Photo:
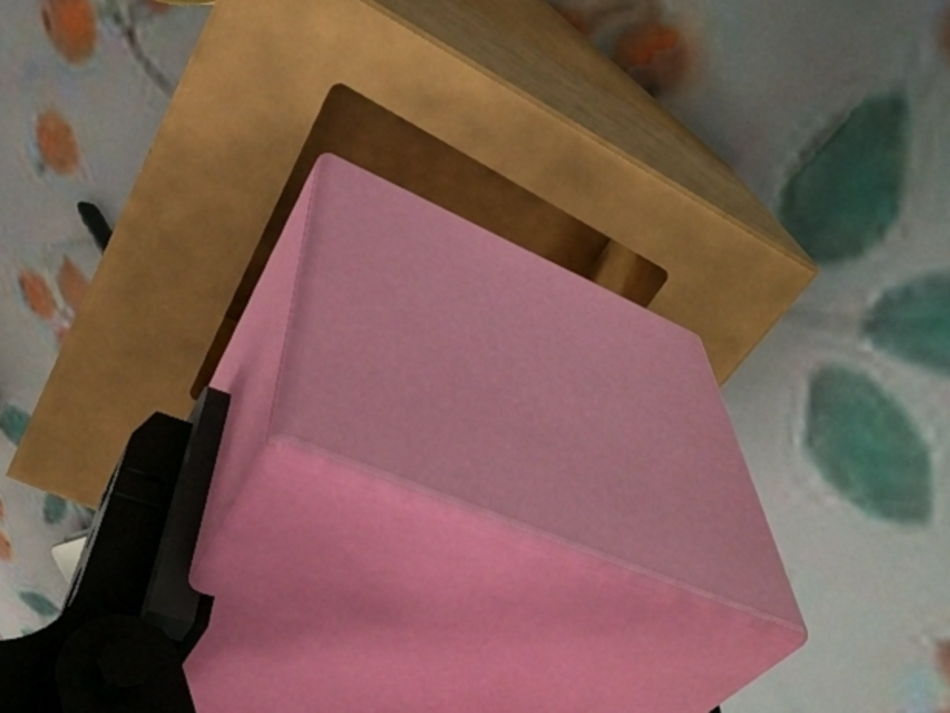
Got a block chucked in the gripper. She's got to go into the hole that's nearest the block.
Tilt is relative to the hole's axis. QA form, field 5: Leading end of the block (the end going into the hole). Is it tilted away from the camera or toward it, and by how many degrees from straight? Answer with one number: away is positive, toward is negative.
-10.6°

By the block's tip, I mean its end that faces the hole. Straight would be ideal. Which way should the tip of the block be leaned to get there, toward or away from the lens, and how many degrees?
Away from the lens, 10.6°

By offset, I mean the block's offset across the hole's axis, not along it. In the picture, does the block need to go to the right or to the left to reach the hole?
It needs to go to the left.

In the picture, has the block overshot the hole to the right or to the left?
It has overshot to the right.

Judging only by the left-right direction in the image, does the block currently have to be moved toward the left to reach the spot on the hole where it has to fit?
Yes
